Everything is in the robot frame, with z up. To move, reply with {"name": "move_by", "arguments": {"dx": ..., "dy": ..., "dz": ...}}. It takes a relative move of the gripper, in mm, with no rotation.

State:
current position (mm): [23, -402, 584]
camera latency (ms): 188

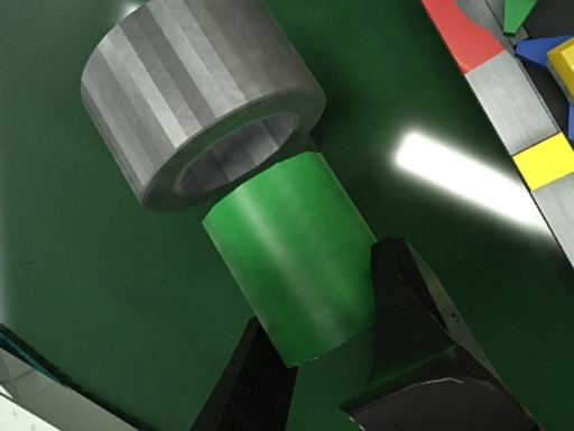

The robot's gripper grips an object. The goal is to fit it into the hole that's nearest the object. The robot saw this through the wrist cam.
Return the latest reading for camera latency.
188 ms

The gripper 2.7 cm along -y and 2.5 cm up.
{"name": "move_by", "arguments": {"dx": 0, "dy": -27, "dz": 25}}
